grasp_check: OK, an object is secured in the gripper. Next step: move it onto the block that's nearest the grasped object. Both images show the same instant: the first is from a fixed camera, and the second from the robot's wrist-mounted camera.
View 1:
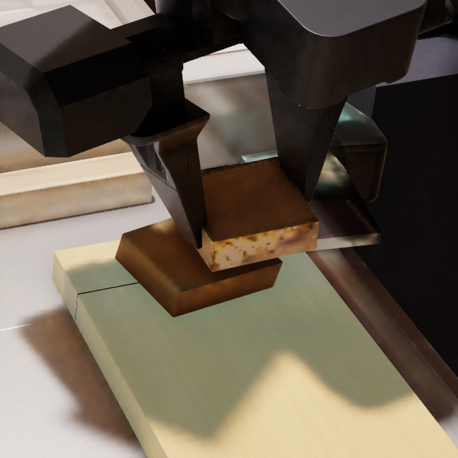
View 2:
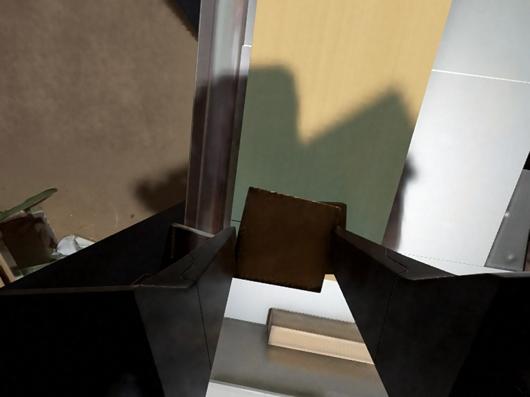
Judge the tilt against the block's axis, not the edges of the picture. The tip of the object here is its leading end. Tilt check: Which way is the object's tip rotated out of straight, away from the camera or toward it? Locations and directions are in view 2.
The tip is rotated 1.9° toward the camera.

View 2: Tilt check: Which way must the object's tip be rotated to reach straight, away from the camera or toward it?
The tip must be rotated 1.9° away from the camera.

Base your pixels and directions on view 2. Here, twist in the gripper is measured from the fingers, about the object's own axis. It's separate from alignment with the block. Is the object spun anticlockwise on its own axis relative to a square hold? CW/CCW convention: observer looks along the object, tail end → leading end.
No

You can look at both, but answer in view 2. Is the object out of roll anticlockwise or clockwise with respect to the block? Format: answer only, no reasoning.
Clockwise

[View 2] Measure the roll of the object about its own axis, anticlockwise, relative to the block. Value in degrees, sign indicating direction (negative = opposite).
-15.5

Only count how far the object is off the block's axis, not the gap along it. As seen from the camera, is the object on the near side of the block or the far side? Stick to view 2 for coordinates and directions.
near

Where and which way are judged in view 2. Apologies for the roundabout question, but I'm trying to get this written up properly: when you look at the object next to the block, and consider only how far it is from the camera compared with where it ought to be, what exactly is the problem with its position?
It's too close to the camera

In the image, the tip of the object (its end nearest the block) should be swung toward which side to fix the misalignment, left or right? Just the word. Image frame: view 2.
right

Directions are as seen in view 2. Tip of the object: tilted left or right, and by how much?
Left by 3.5°
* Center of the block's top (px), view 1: (202, 246)
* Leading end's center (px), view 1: (243, 229)
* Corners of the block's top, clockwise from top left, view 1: (120, 232), (217, 200), (284, 261), (185, 296)
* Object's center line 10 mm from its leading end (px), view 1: (243, 208)
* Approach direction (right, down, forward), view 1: [-0.08, 0.81, 0.58]
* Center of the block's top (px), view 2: (305, 239)
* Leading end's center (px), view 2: (280, 234)
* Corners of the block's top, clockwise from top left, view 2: (264, 201), (348, 199), (344, 275), (267, 275)
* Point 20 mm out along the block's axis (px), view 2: (310, 255)
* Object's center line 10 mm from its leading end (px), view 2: (281, 242)
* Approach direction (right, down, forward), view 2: [0.07, -0.20, 0.98]
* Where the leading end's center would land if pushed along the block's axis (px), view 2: (280, 229)
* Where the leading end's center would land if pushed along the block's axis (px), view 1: (241, 244)
